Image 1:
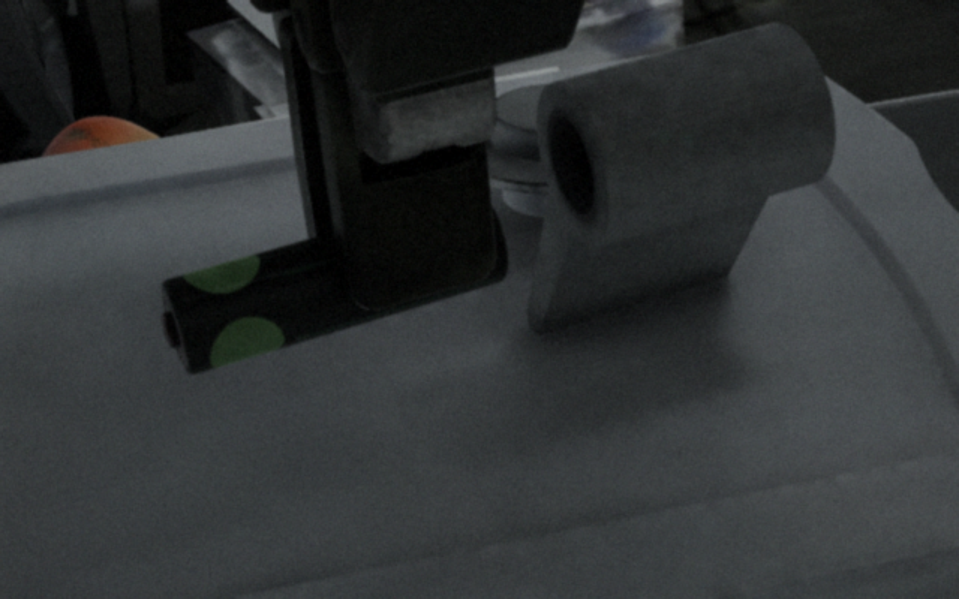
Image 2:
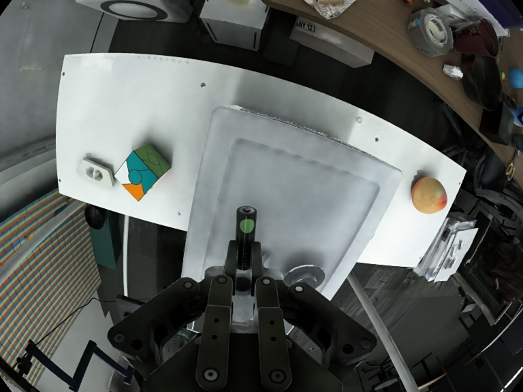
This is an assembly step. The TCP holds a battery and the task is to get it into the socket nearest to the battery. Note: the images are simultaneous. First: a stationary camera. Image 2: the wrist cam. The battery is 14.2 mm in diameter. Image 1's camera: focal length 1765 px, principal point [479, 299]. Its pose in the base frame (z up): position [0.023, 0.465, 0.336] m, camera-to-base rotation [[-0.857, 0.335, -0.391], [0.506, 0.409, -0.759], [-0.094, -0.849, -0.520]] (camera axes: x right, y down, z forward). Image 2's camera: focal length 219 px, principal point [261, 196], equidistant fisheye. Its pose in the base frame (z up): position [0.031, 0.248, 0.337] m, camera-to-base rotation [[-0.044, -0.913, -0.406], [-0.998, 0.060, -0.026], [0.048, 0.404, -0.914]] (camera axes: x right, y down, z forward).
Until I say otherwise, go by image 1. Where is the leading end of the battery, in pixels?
[492, 235]
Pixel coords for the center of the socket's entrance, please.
[571, 165]
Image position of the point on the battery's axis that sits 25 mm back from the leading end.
[335, 281]
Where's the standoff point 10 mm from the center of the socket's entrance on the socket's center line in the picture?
[510, 182]
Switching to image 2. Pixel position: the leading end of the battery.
[243, 265]
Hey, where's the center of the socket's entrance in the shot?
[242, 283]
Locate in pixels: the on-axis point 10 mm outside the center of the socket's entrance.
[242, 275]
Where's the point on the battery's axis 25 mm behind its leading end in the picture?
[245, 239]
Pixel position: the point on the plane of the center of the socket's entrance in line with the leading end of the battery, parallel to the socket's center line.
[242, 277]
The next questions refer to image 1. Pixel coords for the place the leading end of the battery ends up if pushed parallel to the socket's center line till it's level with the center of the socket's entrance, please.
[574, 211]
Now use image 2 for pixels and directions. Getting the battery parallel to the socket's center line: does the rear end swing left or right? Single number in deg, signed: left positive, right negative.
0
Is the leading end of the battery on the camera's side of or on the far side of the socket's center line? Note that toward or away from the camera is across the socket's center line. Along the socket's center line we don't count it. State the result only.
far side
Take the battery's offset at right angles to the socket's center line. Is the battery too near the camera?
No
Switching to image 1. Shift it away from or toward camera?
Toward
